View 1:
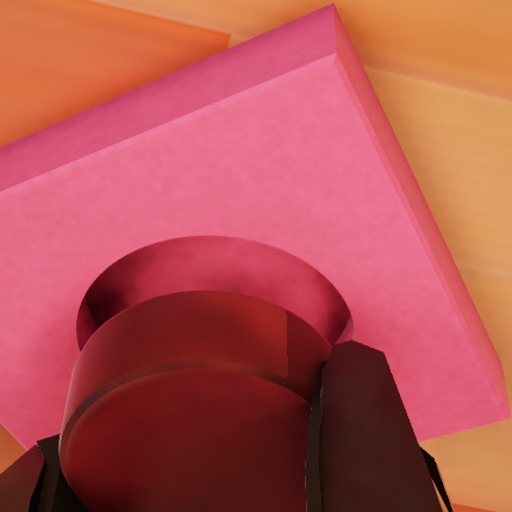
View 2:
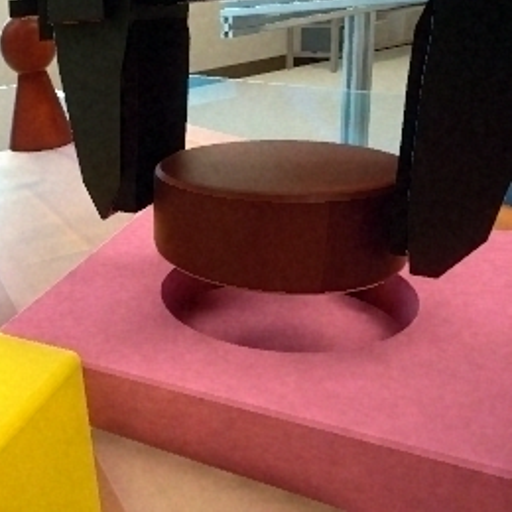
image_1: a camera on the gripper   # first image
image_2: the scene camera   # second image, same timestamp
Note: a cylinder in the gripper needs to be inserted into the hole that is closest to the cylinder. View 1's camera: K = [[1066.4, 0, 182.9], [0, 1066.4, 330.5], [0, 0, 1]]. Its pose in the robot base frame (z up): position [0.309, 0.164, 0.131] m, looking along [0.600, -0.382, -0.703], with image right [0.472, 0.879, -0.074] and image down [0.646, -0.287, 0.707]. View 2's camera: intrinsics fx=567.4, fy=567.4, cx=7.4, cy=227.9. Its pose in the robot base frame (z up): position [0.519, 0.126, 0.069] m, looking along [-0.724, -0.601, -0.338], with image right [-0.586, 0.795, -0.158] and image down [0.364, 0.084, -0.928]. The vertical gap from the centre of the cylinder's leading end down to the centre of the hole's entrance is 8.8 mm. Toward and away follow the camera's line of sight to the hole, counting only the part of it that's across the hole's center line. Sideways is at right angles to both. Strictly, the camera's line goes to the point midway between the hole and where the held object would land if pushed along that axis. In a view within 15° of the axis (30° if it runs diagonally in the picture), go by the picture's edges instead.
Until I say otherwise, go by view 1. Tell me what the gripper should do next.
Tilt the cylinder's rear end 4 degrees away from the camera, pivoting on its leading end. Shift the cylinder 2 mm toward the camera. Then push it straight in.
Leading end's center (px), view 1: (209, 391)
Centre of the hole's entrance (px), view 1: (214, 342)
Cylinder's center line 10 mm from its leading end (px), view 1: (206, 439)
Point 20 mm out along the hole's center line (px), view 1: (207, 441)
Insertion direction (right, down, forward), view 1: [0.07, -0.71, 0.70]
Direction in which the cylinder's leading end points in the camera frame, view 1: [0.05, -0.66, 0.75]
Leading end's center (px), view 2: (270, 248)
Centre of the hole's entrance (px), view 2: (278, 288)
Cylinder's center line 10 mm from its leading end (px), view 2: (274, 197)
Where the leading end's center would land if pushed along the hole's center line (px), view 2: (270, 290)
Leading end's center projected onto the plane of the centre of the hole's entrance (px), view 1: (212, 350)
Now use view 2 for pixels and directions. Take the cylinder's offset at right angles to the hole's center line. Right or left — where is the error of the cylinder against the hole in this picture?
Left
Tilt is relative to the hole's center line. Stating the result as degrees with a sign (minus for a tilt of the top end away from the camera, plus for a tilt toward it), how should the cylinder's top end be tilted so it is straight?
+2°
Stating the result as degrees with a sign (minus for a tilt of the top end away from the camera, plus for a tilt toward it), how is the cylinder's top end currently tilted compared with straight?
-2°
